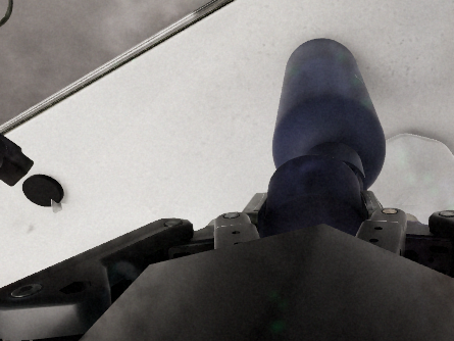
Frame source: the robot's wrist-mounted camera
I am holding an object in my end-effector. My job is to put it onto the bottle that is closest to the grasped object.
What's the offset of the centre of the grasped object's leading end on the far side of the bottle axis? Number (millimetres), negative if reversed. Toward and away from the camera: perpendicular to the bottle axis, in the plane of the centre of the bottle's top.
-15.3
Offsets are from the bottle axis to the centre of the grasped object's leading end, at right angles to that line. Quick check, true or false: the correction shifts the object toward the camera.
False
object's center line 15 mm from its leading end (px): (314, 213)
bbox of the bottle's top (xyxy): [298, 159, 366, 217]
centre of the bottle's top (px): (333, 189)
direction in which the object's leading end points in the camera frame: [-0.03, -0.64, 0.77]
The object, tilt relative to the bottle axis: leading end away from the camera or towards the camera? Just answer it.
towards
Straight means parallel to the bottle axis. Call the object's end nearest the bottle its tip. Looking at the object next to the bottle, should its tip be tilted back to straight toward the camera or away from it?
Its tip should be tilted back away from the camera.
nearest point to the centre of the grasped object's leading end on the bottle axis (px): (335, 216)
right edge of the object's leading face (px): (360, 188)
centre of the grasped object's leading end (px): (314, 191)
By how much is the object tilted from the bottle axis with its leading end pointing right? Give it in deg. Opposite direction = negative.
1
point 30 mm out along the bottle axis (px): (336, 223)
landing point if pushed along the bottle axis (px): (313, 165)
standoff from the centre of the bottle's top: 24.7 mm
